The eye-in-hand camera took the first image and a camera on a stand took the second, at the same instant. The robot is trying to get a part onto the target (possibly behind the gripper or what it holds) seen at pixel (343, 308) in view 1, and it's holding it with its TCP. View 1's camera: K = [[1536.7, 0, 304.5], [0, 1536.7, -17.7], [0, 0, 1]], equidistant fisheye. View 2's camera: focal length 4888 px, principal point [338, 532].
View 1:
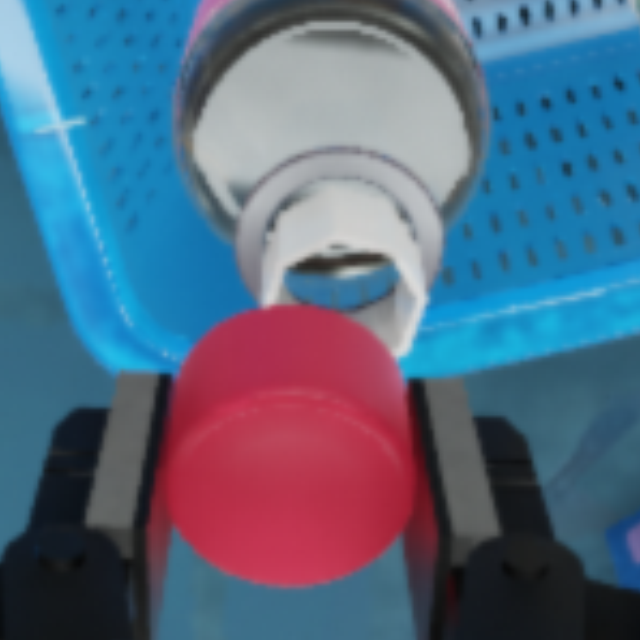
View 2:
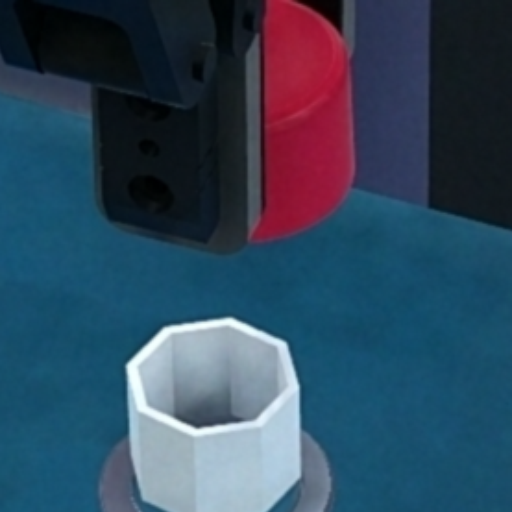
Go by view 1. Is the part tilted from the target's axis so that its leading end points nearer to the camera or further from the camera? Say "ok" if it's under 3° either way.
ok

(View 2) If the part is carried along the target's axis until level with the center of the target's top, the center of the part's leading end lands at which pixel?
[249, 344]

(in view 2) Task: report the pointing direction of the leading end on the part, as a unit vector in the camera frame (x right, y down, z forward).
[0.04, 0.72, 0.69]

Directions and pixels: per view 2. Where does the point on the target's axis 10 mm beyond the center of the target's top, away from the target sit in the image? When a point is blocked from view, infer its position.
[210, 324]

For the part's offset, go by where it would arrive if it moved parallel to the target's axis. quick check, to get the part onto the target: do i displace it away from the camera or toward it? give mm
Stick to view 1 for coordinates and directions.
away from the camera, 3.2 mm

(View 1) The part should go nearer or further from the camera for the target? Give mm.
Further, 3.2 mm.

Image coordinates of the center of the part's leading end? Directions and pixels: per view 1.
[290, 404]

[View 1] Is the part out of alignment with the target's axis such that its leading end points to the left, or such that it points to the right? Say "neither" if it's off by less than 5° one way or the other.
neither

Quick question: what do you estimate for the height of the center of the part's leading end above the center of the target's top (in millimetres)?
32.4

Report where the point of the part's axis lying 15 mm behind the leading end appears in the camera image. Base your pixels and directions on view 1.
[289, 471]

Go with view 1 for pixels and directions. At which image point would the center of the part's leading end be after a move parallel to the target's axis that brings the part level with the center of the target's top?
[290, 291]

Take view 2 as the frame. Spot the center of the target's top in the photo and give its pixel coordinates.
[212, 376]

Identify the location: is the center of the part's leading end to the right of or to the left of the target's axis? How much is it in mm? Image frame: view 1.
7.9 mm left

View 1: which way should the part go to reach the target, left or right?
right

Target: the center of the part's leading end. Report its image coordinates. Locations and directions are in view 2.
[245, 171]
